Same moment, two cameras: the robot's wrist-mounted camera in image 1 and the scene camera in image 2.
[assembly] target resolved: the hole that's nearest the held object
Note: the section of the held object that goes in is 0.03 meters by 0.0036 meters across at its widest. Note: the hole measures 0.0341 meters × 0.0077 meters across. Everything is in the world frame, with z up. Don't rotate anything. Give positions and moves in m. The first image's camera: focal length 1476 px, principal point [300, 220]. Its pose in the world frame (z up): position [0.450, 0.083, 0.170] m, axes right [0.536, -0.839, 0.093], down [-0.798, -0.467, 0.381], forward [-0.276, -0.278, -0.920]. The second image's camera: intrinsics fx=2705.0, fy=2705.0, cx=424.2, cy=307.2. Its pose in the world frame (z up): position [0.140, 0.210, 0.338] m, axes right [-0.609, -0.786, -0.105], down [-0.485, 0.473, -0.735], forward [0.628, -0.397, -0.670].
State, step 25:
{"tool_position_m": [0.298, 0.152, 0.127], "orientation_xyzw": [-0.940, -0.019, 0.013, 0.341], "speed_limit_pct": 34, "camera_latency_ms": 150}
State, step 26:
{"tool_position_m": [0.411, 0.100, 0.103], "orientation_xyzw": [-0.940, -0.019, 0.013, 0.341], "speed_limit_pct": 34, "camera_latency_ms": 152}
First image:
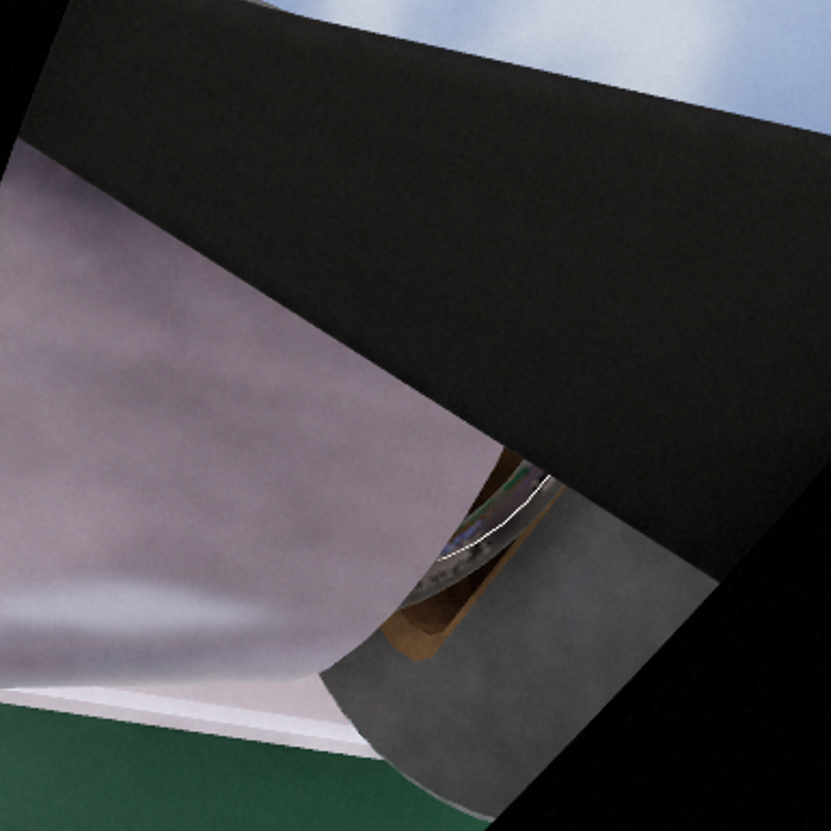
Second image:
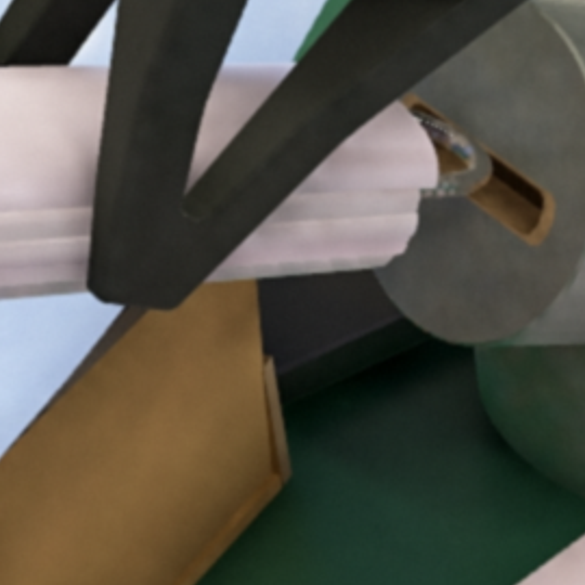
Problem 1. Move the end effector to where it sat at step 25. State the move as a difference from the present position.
[-0.113, 0.052, 0.024]
